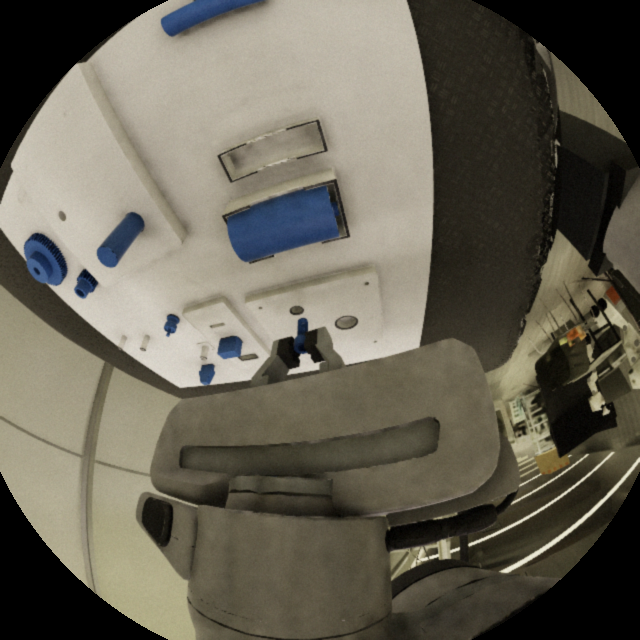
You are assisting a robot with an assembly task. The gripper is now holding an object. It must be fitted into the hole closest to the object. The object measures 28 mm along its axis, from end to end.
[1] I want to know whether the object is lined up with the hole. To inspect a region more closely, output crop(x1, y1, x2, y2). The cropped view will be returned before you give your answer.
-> crop(230, 270, 330, 370)
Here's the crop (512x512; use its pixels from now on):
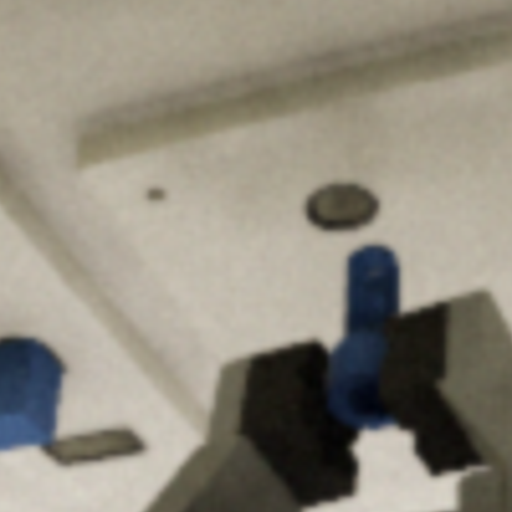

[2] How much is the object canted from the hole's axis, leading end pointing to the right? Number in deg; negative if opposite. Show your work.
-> Leading end at (372, 263)
20 mm back along its center line: (372, 359)
If it were straight, that would be at (375, 373)
The difference has a component of 3.6 px to the left
At about 6.93 px/mm, that's 3.6 / 6.93 = 0.5 mm
Its back end leans asin(0.5 / 20) = 1° that way, so its leading end points to the right
Answer: 1

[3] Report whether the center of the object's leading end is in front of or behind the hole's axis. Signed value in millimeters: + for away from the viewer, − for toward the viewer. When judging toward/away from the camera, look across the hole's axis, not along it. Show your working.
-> Leading end at (372, 263), hole at (341, 208)
Gap along the axis ≈ 16.6 mm
Pushed straight in, it lands at (370, 182)
Its miss has a component of 25.1 px toward the viewer
Scale that way ≈ 3.93 px/mm
Offset = 25.1 / 3.93 = 6.4 mm
Answer: -6.4

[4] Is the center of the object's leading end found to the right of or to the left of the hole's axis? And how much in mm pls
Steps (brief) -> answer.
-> Leading end at (372, 263), hole at (341, 208)
Gap along the axis ≈ 16.6 mm
Pushed straight in, it lands at (370, 182)
Its miss has a component of 29.2 px to the right
Scale that way ≈ 6.07 px/mm
Offset = 29.2 / 6.07 = 4.8 mm
Answer: right, 4.8 mm

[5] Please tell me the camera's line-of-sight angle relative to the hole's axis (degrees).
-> 50 degrees

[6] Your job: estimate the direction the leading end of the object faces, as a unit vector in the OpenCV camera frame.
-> [-0.05, -0.68, 0.73]
